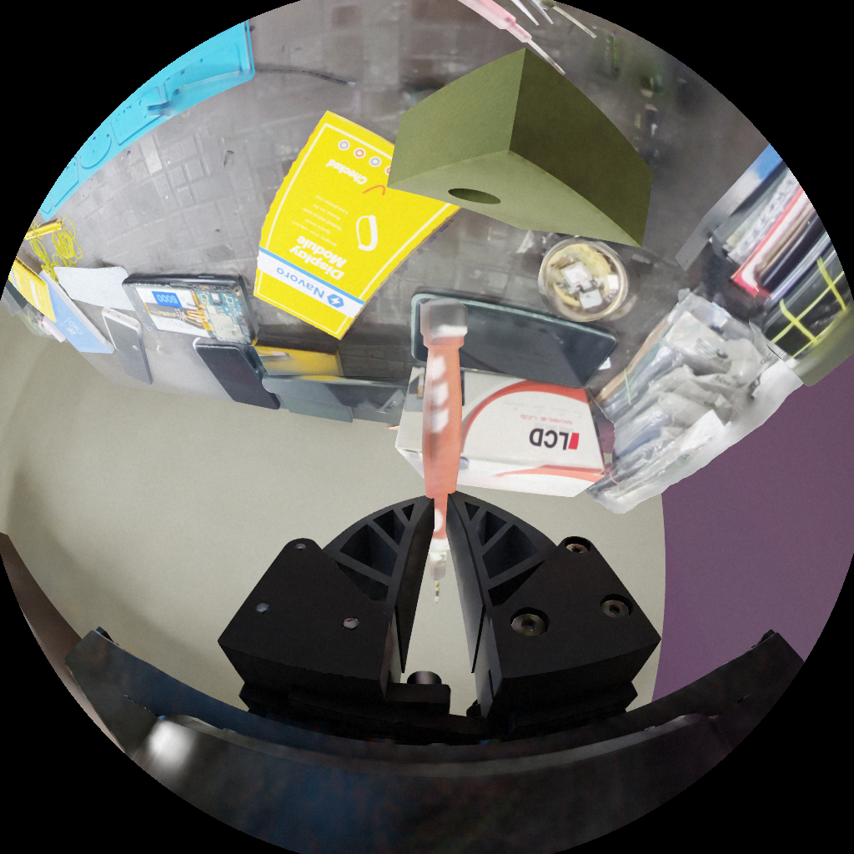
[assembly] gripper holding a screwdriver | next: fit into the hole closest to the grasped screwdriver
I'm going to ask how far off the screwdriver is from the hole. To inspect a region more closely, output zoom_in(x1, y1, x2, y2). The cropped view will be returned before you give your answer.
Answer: zoom_in(270, 100, 700, 530)
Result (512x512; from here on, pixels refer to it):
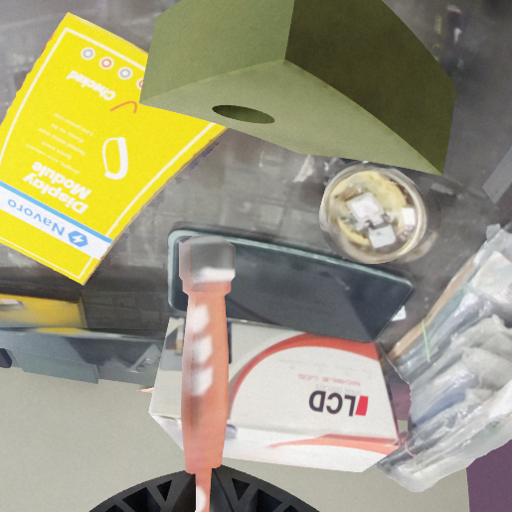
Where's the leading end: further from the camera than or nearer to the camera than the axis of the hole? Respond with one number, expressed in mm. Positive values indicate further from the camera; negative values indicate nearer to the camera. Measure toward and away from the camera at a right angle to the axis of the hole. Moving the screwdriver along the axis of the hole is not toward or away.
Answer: +3.5
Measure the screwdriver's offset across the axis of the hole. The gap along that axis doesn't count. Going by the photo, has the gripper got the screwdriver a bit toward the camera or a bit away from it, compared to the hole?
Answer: A bit away from the camera, 3.5 mm.
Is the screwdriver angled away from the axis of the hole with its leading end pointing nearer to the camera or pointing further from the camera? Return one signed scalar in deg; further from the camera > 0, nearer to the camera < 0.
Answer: +10.9
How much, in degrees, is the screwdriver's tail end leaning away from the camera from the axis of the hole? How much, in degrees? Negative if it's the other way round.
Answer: -10.9
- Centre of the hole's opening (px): (243, 114)
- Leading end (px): (207, 236)
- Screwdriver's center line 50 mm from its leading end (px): (204, 410)
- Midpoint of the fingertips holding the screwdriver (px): (202, 480)
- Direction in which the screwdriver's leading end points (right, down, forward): [0.01, -0.95, -0.32]
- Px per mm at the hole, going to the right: 4.0
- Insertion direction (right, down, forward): [0.16, -0.85, -0.49]
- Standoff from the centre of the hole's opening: 34.7 mm
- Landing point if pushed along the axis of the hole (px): (230, 115)
